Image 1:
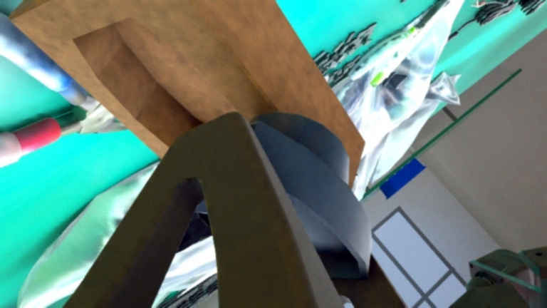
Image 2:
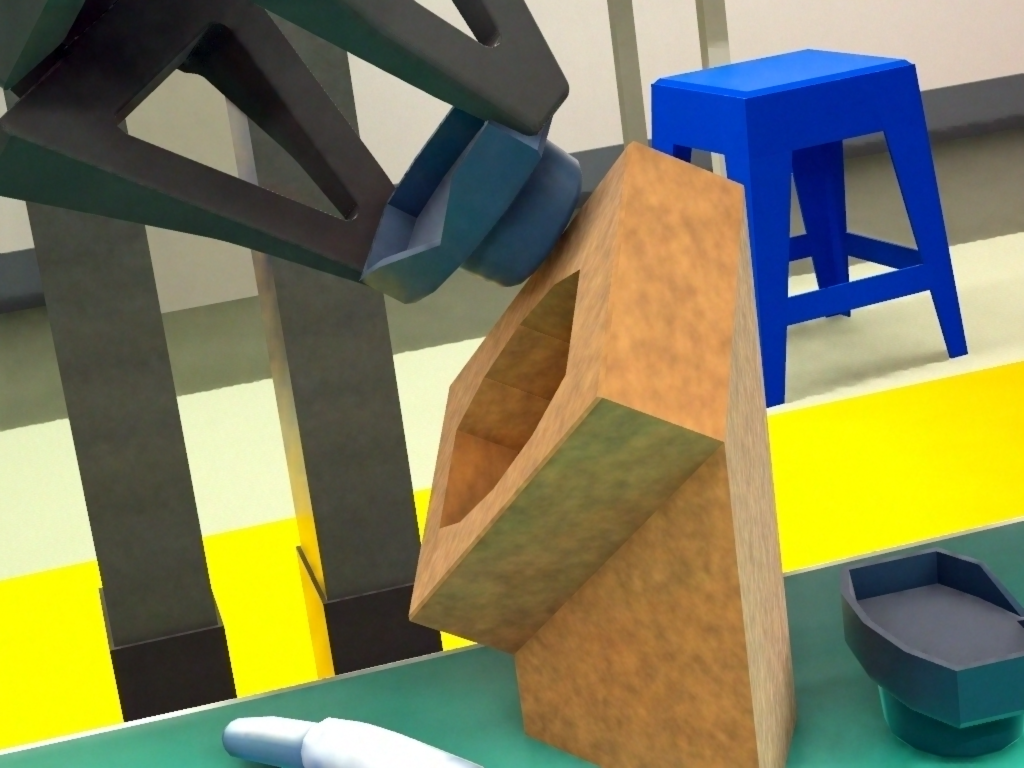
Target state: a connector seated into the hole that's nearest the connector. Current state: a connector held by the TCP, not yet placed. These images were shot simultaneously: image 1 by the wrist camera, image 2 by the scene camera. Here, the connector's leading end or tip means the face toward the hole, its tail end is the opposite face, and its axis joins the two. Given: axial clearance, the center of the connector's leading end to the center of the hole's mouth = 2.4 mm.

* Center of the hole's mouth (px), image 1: (178, 111)
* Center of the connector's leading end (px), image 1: (297, 144)
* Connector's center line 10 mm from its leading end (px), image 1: (288, 181)
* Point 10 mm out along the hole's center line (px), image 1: (161, 142)
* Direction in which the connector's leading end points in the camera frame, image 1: [0.21, -0.83, 0.51]
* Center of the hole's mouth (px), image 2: (506, 404)
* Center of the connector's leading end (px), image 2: (546, 228)
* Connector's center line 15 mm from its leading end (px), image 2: (474, 189)
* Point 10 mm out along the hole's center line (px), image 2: (454, 385)
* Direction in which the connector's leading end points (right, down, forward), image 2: [0.86, 0.44, 0.27]
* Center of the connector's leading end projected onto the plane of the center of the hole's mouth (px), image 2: (558, 233)
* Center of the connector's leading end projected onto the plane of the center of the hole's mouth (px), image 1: (300, 136)
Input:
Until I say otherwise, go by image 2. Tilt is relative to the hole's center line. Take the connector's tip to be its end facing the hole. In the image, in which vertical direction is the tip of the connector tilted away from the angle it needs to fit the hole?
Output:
Down
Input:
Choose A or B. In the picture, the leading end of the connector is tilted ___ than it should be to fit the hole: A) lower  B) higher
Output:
A
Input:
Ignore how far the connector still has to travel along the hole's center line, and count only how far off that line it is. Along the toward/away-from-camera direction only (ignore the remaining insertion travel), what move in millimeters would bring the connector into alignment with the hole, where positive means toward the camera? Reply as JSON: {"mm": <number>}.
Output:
{"mm": 7.9}
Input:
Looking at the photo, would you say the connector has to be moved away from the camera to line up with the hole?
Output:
No
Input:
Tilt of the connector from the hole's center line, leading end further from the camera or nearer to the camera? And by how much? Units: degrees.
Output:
1° further
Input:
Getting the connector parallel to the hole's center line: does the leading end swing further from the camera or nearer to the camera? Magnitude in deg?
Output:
1° nearer
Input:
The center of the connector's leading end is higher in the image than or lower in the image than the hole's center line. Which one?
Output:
Higher
